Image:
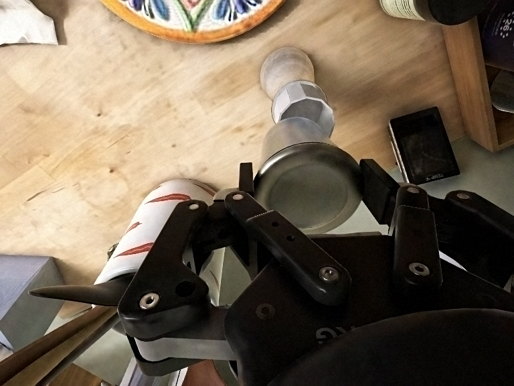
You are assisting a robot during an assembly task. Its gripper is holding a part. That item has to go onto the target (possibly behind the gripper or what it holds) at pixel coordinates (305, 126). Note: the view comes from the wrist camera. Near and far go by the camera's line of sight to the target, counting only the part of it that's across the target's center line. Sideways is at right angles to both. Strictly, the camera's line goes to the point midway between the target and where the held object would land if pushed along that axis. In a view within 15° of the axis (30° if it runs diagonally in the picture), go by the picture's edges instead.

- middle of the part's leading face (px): [293, 147]
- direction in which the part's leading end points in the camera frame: [-0.03, -0.59, 0.81]
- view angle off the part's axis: 28°
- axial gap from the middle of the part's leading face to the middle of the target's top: 0.005 m
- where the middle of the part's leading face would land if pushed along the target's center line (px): [293, 145]
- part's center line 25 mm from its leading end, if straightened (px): [297, 163]
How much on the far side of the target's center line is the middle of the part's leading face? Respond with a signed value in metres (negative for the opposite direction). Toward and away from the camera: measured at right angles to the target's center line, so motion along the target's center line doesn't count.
0.011
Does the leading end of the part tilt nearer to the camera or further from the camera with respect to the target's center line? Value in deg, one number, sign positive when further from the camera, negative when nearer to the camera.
-3
